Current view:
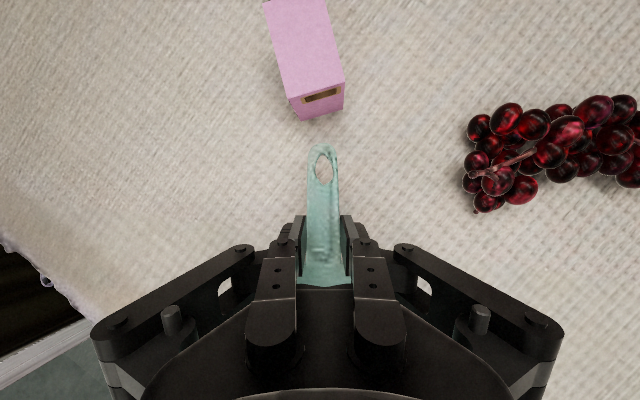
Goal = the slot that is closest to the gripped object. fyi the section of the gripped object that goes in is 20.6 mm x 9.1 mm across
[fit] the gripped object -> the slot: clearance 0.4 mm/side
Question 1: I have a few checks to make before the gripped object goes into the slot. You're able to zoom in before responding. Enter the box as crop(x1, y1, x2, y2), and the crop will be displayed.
crop(180, 20, 420, 260)
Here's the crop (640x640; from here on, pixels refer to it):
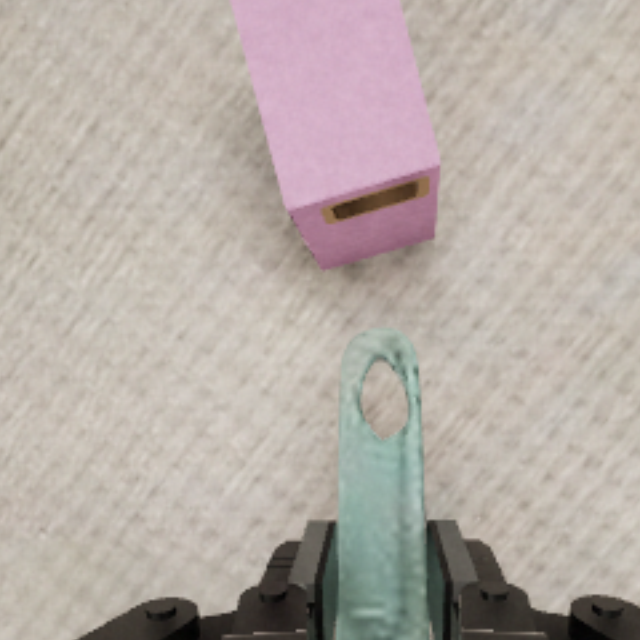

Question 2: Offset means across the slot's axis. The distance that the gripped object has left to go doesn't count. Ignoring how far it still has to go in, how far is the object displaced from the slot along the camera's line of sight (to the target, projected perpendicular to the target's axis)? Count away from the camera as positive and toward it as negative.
-3 mm
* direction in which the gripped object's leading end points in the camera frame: [-0.01, -1.00, -0.04]

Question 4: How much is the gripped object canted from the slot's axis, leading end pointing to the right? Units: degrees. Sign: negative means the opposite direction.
14
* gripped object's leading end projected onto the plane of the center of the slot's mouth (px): [347, 205]
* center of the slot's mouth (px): [376, 201]
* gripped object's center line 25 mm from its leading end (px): [381, 433]
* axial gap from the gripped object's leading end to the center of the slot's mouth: 31 mm
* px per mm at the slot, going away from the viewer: 1.5
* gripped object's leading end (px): [380, 329]
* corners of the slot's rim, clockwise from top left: [330, 206], [418, 180], [418, 196], [336, 221]

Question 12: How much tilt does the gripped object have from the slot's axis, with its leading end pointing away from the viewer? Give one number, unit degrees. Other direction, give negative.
1
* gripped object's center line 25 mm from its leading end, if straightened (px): [406, 429]

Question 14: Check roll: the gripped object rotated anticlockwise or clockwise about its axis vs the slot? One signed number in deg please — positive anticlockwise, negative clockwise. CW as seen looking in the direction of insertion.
-4
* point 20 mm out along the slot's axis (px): [396, 281]
